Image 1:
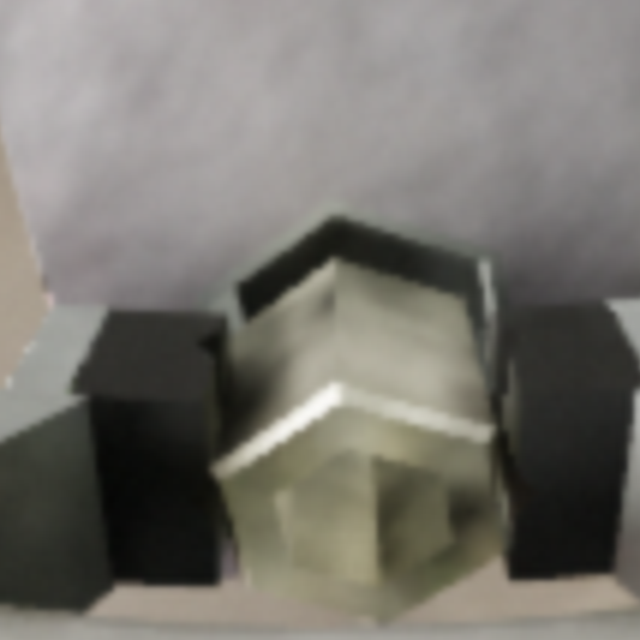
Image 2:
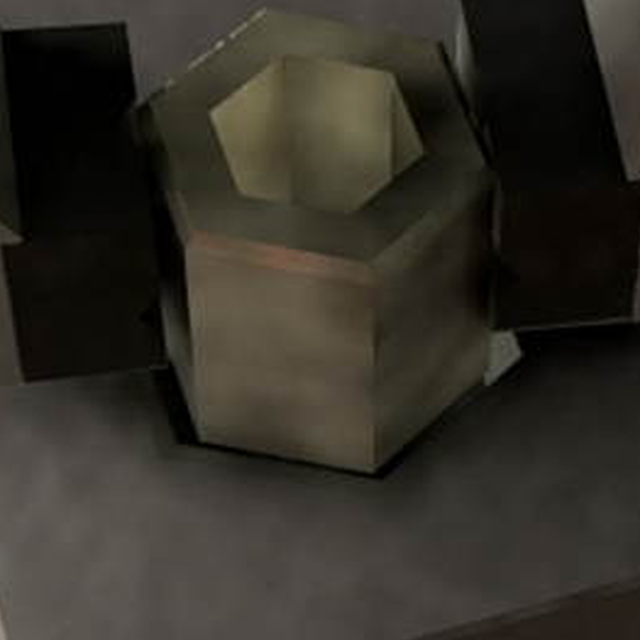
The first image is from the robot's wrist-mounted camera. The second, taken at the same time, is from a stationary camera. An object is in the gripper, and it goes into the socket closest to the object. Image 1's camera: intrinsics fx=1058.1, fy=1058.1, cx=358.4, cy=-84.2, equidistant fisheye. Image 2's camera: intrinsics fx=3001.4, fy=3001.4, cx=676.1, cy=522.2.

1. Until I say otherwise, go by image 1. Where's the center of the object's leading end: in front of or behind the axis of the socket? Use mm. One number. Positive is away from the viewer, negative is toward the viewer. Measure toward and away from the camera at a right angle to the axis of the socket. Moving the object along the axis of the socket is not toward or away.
1.9
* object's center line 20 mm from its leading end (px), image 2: (317, 152)
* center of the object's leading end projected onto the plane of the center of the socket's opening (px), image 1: (358, 369)
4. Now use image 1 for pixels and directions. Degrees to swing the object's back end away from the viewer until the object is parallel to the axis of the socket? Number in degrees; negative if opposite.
1
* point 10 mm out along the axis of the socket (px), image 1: (362, 413)
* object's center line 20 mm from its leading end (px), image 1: (364, 505)
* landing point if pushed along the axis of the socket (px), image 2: (321, 342)
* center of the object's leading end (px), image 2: (321, 337)
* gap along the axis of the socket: 0.6 mm
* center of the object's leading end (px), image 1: (358, 372)
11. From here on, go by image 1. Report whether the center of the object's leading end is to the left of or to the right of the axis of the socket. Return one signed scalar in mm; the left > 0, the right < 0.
0.3
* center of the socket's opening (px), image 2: (321, 319)
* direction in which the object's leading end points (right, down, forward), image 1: [-0.02, -0.11, 0.99]
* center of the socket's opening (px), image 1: (361, 351)
